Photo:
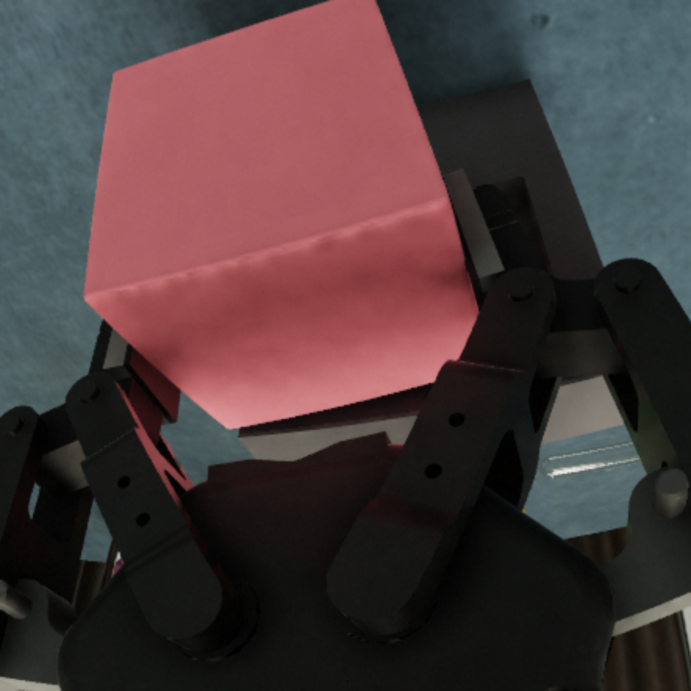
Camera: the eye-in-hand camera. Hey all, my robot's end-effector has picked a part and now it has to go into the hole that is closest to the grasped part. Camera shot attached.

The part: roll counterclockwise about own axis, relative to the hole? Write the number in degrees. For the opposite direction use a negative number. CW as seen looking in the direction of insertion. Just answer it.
6.4
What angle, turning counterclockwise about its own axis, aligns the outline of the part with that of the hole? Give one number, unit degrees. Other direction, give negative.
-6.4
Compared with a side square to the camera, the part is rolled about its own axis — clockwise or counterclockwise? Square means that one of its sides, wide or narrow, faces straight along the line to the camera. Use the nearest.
Clockwise
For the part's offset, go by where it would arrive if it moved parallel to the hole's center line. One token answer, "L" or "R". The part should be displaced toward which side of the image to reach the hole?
R
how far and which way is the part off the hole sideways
26.6 mm left
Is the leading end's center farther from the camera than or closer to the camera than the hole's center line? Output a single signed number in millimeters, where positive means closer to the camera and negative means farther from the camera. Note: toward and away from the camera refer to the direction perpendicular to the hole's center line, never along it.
3.5
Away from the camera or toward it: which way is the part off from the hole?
toward
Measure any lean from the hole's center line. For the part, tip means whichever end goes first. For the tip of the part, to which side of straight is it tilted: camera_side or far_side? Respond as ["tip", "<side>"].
["tip", "far_side"]
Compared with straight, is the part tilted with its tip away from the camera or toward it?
It's tilted with its tip away from the camera.
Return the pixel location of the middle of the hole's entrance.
(427, 274)
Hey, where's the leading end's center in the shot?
(336, 294)
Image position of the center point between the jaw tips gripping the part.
(304, 244)
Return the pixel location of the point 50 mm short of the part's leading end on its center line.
(278, 186)
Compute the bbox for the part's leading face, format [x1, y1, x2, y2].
[218, 171, 489, 431]
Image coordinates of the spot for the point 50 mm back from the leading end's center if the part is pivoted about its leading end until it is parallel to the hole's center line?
(275, 159)
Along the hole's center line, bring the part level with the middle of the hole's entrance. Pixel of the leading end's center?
(346, 314)
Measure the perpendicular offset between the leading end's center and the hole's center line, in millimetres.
26.9 mm
